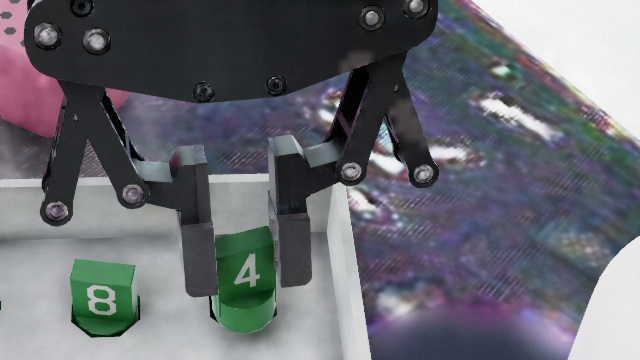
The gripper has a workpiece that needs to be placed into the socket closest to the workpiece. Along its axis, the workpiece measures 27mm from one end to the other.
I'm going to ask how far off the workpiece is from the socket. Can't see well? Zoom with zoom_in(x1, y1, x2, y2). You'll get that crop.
zoom_in(130, 170, 320, 360)
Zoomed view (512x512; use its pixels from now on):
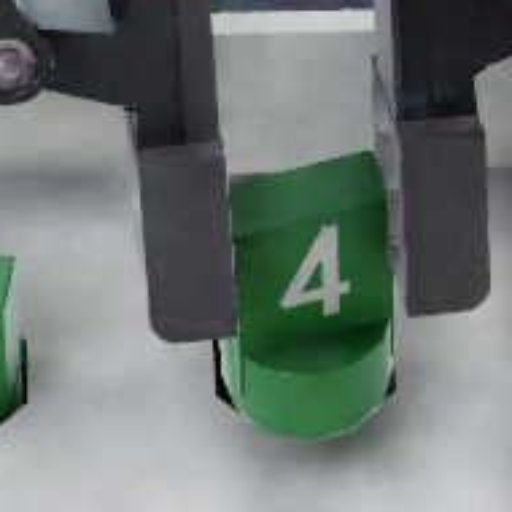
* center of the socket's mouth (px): x=303, y=362
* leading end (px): x=308, y=386
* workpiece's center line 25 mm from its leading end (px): x=303, y=207
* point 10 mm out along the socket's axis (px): x=307, y=301
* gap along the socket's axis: 3.3 mm
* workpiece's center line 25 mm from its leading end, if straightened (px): x=317, y=227
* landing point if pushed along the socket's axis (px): x=307, y=406
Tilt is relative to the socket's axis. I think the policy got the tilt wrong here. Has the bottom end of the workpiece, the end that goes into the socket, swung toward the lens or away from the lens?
toward
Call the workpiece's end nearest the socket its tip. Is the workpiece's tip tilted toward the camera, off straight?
Yes.
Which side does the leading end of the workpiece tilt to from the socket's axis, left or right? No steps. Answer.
right
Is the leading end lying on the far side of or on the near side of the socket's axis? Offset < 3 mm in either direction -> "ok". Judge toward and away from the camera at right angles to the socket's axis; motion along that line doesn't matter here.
near side
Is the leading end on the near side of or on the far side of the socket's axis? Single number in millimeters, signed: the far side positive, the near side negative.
-5.2
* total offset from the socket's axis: 5.2 mm
